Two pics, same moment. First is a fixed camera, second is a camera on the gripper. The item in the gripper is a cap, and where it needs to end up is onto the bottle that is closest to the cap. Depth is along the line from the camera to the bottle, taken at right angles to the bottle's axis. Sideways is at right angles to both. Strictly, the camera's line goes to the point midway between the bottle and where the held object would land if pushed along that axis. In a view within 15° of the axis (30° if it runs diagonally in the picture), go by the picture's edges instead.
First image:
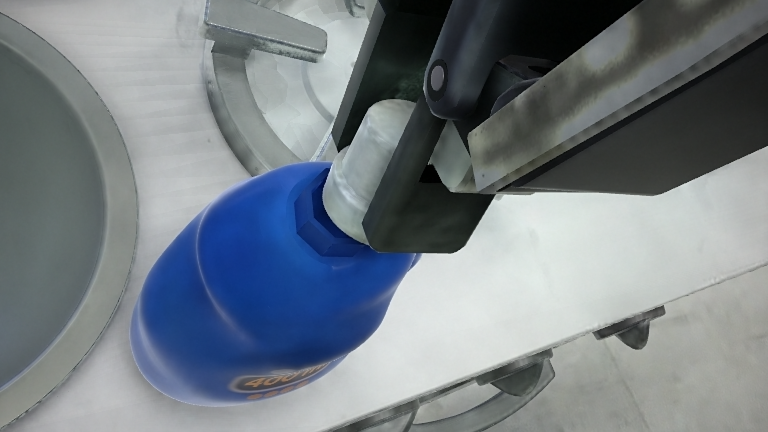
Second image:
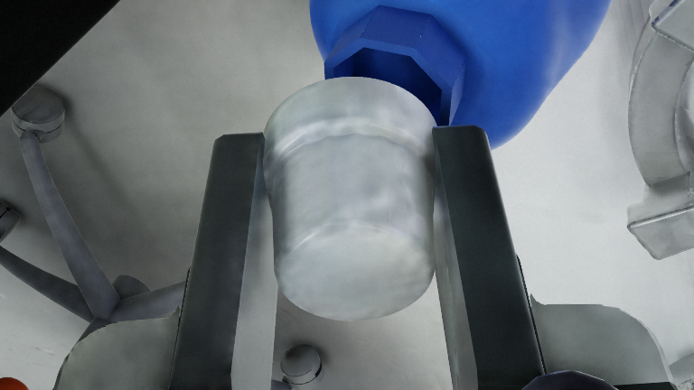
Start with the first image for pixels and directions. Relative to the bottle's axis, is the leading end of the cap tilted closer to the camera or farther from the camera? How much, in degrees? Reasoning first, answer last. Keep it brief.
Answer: Leading end at [376, 208]
10 mm back along its center line: [390, 175]
If it were straight, that would be at [394, 190]
The difference has a component of 10.1 px farther from the camera
At about 3.89 px/mm, that's 10.1 / 3.89 = 2.6 mm
Its tail end leans asin(2.6 / 10) = 15° that way, so its leading end points closer to the camera
Final answer: 15° closer

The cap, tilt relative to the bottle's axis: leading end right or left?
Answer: right

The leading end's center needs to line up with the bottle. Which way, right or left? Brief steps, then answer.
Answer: Leading end at [376, 208], bottle at [345, 206]
Gap along the axis ≈ 6.3 mm
Pushed straight on, it lands at [365, 219]
Its miss has a component of 23.9 px right
Scale that way ≈ 4.43 px/mm
Offset = 23.9 / 4.43 = 5.4 mm
Final answer: left
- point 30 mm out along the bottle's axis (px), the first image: [399, 146]
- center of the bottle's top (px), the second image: [385, 97]
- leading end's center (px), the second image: [350, 145]
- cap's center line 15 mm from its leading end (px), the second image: [354, 225]
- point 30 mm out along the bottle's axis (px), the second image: [303, 254]
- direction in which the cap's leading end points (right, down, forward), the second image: [-0.02, -0.73, 0.69]
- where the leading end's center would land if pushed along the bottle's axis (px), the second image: [365, 117]

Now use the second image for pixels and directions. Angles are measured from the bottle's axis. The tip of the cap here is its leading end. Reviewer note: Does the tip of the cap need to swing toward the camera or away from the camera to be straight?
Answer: The tip needs to swing 8° toward the camera.

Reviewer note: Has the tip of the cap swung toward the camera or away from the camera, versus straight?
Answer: The tip has swung 8° away from the camera.
